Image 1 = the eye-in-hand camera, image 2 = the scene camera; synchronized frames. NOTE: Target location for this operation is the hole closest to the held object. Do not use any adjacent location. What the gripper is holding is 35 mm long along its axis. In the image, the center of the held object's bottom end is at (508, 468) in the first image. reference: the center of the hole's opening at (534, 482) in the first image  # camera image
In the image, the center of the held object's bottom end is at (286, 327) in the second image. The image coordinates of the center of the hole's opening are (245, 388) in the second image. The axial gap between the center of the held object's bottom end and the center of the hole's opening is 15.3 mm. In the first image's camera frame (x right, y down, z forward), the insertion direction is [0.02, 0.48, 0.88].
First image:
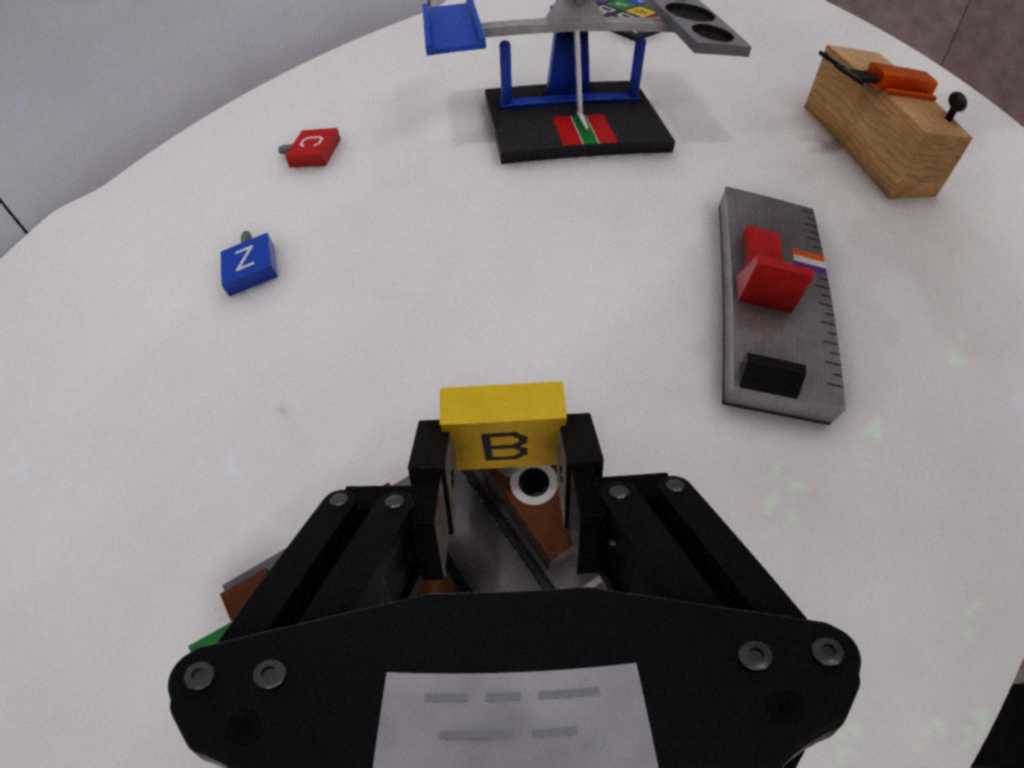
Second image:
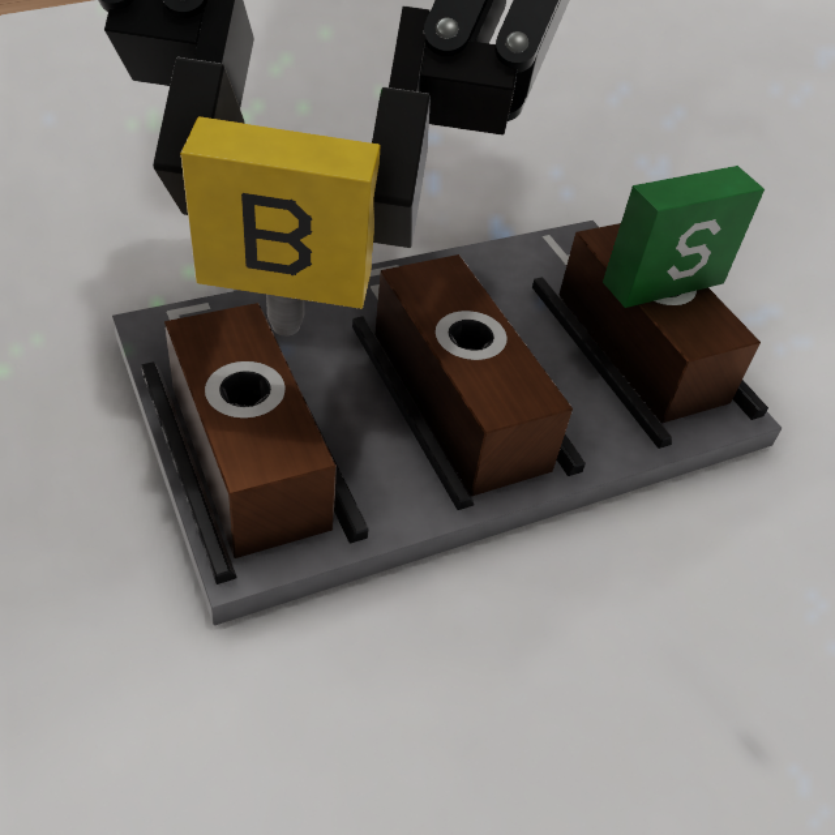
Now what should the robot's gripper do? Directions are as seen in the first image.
Tilt the held object's tail end 3.6 degrees toward the viewer, pivoting on its leading end. Move the held object 7.2 mm to the right and 1.2 mm away from the viewer. Then push it straight in.
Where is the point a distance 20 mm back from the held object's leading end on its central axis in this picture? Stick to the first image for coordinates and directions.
(505, 434)
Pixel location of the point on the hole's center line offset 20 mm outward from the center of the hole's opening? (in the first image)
(535, 458)
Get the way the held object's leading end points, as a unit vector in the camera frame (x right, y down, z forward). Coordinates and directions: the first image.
[0.03, 0.54, 0.84]
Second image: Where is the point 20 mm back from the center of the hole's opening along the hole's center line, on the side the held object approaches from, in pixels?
(240, 302)
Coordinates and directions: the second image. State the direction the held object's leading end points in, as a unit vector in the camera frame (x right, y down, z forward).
[-0.10, 0.63, 0.77]
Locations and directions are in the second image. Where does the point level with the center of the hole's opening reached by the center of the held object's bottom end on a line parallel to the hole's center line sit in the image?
(286, 391)
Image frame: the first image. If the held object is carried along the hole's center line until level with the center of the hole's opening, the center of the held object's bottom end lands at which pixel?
(509, 486)
